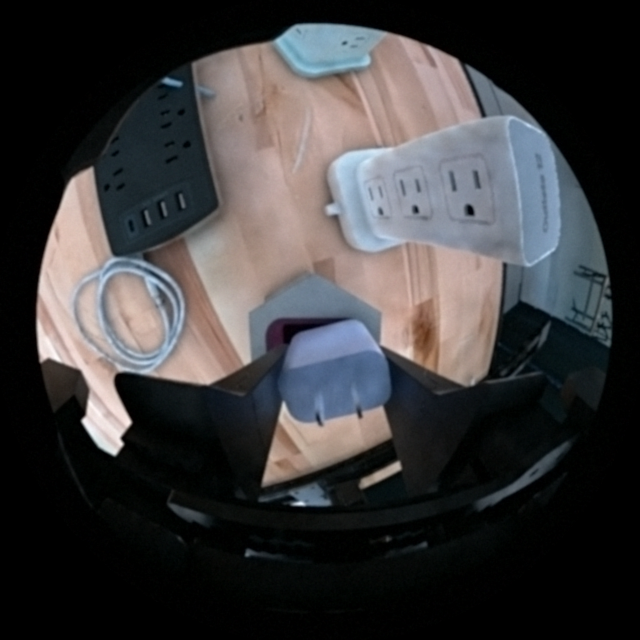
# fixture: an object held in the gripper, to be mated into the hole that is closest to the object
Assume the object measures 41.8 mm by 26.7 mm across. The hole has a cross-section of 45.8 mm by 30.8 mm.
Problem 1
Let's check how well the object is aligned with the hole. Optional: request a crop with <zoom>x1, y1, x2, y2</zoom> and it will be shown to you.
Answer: <zoom>240, 270, 410, 440</zoom>
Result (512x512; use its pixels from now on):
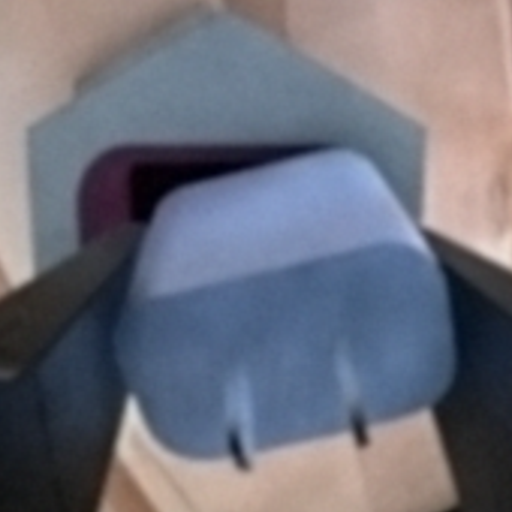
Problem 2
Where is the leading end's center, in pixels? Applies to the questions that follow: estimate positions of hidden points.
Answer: [274, 236]
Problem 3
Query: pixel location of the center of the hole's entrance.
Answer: [225, 243]
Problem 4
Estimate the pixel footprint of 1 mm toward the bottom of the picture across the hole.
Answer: 5.2
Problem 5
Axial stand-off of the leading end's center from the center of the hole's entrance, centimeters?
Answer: 0.21 cm
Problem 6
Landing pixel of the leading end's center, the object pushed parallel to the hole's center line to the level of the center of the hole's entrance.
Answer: [273, 233]
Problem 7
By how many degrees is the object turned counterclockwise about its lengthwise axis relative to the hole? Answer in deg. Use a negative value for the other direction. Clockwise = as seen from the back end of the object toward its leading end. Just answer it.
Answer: 15
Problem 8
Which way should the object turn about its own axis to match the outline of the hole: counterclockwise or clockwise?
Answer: clockwise
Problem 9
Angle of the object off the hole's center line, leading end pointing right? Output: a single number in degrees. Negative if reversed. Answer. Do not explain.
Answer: 0
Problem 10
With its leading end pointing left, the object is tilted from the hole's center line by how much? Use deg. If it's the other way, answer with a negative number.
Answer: 0
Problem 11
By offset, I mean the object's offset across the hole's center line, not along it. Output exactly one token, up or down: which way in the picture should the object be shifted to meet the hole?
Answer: down
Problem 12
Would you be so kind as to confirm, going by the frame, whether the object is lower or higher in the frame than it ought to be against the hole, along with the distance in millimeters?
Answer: Higher, 1.9 mm
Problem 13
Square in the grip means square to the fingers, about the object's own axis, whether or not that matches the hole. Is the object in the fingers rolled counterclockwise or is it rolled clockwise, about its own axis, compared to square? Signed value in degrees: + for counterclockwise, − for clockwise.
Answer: 16
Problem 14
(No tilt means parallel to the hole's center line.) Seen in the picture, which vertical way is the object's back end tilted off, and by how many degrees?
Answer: Down, 7°
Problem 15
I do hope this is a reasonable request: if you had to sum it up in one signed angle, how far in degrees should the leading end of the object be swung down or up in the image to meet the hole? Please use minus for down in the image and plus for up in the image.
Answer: -7°
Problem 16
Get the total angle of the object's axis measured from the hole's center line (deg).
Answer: 7
